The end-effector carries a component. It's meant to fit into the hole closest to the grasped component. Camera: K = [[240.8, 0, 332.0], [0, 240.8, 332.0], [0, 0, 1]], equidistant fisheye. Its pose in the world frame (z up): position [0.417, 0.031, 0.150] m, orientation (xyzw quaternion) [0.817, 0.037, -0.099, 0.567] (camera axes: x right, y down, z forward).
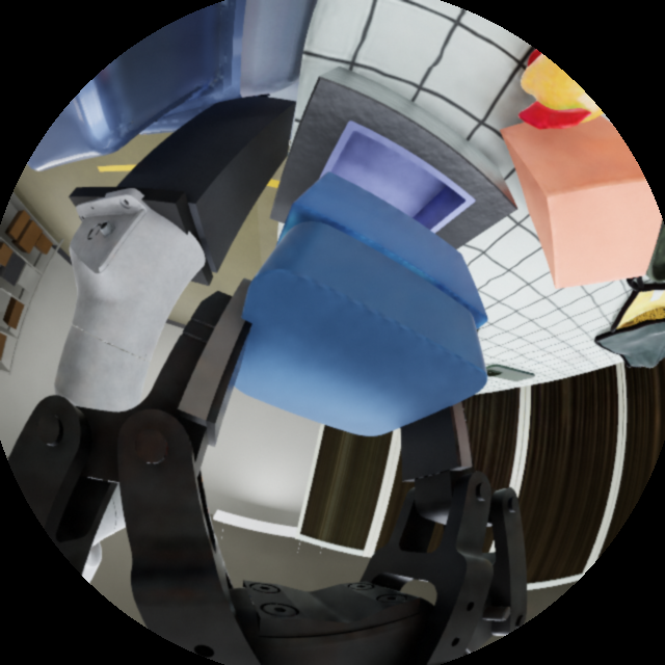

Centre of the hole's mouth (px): (381, 204)
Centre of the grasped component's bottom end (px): (361, 267)
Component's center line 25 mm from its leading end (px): (355, 306)
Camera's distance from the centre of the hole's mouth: 13.6 cm
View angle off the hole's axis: 38°
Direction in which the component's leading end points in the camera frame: [0.18, -0.74, 0.65]
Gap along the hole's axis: 45 mm
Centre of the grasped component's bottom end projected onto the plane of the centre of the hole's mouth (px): (373, 203)
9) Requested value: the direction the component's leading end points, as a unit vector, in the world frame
[-0.03, -0.35, -0.94]
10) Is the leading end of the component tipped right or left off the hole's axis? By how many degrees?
1° left
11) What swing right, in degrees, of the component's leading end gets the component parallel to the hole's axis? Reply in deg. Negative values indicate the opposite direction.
1
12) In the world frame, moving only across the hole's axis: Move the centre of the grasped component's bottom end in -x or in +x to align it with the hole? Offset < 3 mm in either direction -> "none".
+x
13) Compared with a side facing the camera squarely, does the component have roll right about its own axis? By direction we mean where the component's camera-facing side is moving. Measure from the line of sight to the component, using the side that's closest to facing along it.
Yes
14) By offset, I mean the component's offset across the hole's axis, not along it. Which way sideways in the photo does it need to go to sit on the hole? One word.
right
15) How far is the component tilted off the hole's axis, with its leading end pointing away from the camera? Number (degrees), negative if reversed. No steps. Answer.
21
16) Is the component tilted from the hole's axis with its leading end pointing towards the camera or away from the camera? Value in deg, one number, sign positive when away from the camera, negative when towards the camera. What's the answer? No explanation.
21
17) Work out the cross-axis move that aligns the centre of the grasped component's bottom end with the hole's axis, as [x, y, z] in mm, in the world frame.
[4.7, -0.3, 0.0]
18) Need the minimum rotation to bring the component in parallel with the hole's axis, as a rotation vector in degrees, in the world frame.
[21, -2, 0]
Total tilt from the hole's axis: 21°
